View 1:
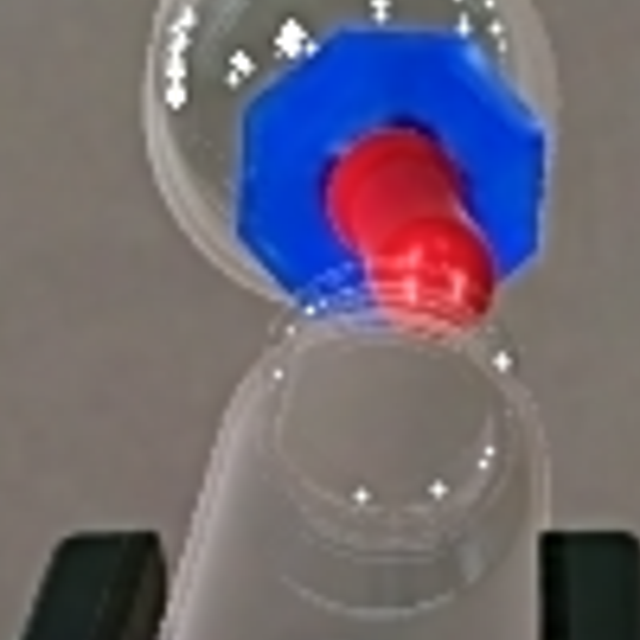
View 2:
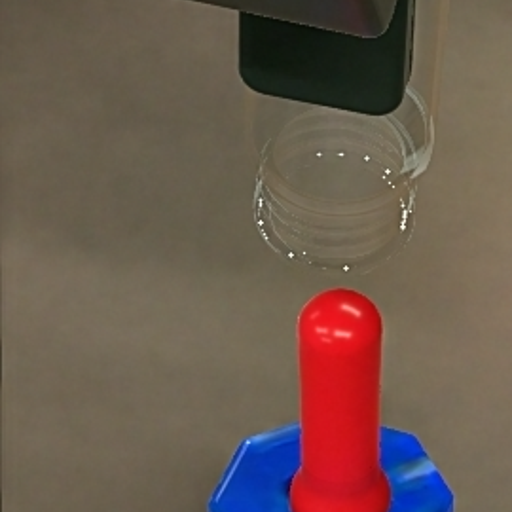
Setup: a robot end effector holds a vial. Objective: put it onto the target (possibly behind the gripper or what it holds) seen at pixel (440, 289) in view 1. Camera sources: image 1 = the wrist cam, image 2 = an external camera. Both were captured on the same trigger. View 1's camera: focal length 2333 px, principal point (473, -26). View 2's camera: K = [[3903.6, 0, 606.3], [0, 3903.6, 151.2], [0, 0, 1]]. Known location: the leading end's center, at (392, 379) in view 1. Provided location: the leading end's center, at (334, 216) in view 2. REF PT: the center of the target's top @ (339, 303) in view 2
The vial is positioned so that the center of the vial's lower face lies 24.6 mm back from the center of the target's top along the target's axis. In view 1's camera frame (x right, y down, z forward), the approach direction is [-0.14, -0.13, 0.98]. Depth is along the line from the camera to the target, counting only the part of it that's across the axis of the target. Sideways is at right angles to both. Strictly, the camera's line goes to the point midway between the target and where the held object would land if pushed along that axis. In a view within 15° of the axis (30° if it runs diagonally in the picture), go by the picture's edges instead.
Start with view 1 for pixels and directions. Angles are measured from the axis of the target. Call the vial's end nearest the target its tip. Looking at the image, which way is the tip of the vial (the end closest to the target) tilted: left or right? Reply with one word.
right
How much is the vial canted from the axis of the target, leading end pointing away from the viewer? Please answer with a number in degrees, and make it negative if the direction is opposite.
-2
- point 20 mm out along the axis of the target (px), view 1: (468, 346)
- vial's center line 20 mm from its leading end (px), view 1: (380, 475)
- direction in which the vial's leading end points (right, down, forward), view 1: [0.01, -0.22, 0.98]
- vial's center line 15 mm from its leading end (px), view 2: (338, 151)
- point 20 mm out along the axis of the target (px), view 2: (339, 204)
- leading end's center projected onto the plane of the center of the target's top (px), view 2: (334, 338)
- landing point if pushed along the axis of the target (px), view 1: (367, 305)
